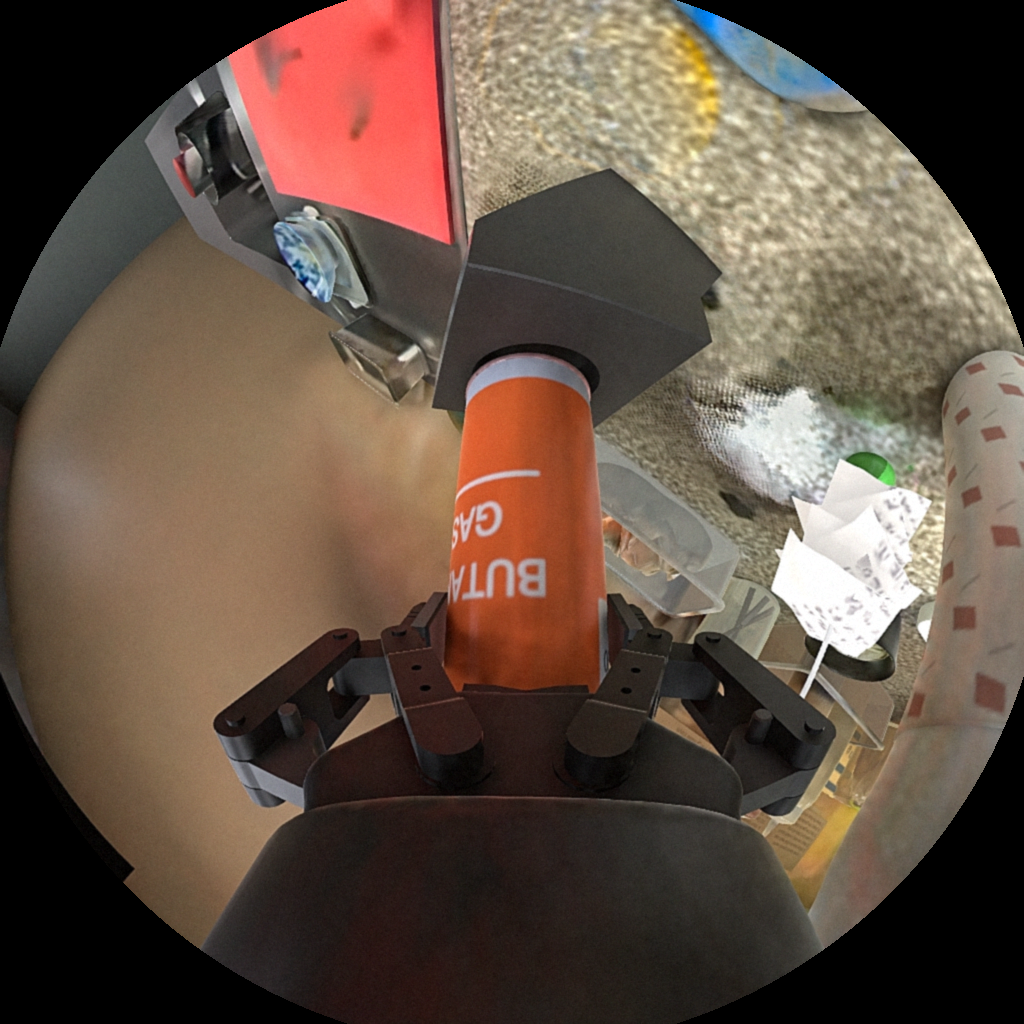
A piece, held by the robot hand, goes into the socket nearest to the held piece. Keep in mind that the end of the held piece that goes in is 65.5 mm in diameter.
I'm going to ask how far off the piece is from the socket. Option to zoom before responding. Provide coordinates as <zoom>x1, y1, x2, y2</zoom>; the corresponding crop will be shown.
<zoom>200, 240, 730, 770</zoom>
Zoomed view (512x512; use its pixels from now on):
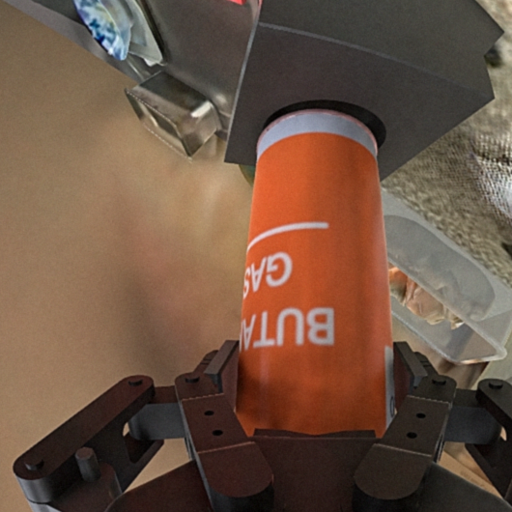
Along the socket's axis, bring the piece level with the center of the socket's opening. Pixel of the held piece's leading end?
(317, 140)
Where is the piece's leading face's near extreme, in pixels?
(316, 107)
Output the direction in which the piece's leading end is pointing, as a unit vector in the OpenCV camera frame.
[0.02, -0.91, 0.41]
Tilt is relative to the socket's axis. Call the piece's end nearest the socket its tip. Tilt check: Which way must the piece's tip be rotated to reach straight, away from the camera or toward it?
The tip must be rotated 14° toward the camera.
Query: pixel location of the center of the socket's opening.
(324, 135)
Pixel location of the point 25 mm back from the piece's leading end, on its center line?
(316, 188)
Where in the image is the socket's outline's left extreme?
(263, 135)
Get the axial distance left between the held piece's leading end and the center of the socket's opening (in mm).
8 mm
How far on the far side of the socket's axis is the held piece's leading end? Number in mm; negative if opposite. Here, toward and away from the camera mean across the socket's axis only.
+5
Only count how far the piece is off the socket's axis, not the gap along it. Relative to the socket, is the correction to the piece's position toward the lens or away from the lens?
Toward the lens
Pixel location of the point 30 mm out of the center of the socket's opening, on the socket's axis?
(323, 186)
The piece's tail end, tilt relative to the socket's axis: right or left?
right
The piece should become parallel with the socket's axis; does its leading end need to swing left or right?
right
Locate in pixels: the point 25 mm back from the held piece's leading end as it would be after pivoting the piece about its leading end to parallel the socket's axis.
(315, 194)
